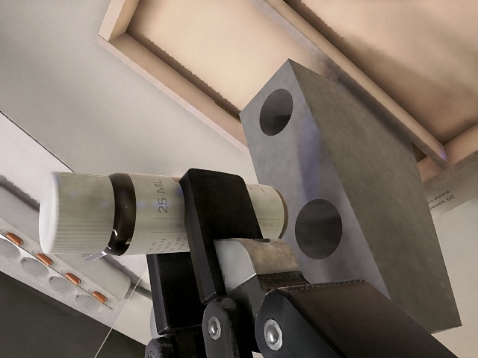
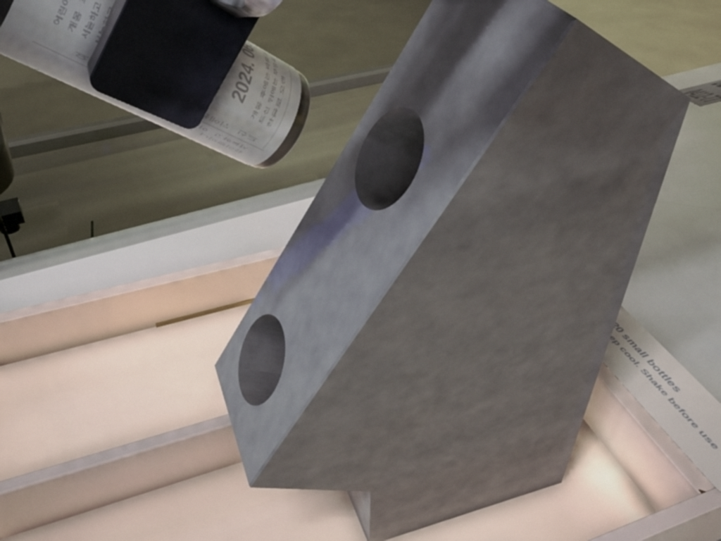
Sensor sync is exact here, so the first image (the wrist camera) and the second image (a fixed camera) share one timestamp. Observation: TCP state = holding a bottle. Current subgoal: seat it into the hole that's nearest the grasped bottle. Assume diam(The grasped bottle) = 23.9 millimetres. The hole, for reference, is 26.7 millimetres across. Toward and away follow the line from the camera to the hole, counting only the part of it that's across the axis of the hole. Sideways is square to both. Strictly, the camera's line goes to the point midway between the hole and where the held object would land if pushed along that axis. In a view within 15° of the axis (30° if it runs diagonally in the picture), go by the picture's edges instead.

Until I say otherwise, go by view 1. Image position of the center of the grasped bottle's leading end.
(268, 215)
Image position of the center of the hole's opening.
(317, 228)
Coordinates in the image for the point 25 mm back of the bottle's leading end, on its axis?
(216, 214)
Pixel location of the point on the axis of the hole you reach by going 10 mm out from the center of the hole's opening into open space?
(301, 226)
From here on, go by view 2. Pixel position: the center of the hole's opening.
(387, 158)
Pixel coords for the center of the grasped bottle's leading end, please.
(281, 122)
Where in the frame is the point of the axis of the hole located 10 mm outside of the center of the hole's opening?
(355, 145)
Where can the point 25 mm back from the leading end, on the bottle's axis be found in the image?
(183, 72)
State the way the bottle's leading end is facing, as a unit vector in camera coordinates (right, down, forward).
[0.72, 0.28, 0.63]
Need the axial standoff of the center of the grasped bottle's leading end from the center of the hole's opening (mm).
29.6
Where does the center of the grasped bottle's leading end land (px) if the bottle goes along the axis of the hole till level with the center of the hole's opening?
(380, 161)
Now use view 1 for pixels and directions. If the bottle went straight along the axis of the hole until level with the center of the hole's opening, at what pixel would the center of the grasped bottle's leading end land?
(318, 222)
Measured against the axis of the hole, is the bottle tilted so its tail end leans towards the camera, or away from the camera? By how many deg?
2 degrees towards
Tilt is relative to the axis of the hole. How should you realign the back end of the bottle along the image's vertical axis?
Tilt it up
